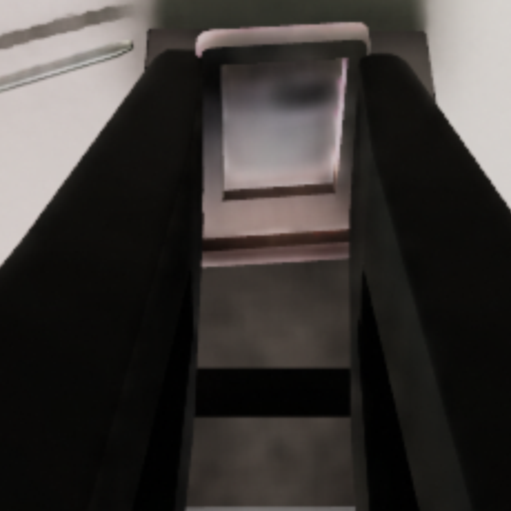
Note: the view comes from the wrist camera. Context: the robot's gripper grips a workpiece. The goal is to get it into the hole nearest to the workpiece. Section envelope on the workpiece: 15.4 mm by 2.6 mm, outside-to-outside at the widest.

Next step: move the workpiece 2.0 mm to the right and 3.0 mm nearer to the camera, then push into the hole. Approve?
Not yet. That move goes the wrong way. Tilt the workpiece's rear end 3 degrees to the right, pivoting on its leading end. Twist it 2 degrees clockwise, as seen from its rear end. Shift the workpiece 2.0 mm to the right and 3.0 mm further from the camera. Then guide it straight in.

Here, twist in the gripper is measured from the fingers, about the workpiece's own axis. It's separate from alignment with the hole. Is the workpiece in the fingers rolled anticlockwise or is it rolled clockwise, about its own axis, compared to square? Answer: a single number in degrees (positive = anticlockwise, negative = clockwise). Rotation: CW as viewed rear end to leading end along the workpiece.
4

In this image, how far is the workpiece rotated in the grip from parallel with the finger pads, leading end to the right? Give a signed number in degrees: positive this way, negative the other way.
3

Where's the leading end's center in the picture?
[276, 251]

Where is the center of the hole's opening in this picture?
[295, 392]

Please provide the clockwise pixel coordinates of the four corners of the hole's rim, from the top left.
[187, 367], [401, 367], [406, 416], [185, 417]

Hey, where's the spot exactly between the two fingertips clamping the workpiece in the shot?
[279, 116]

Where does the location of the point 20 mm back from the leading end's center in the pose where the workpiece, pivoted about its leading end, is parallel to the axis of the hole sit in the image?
[284, 39]

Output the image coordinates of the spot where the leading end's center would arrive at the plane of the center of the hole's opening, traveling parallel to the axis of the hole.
[269, 421]
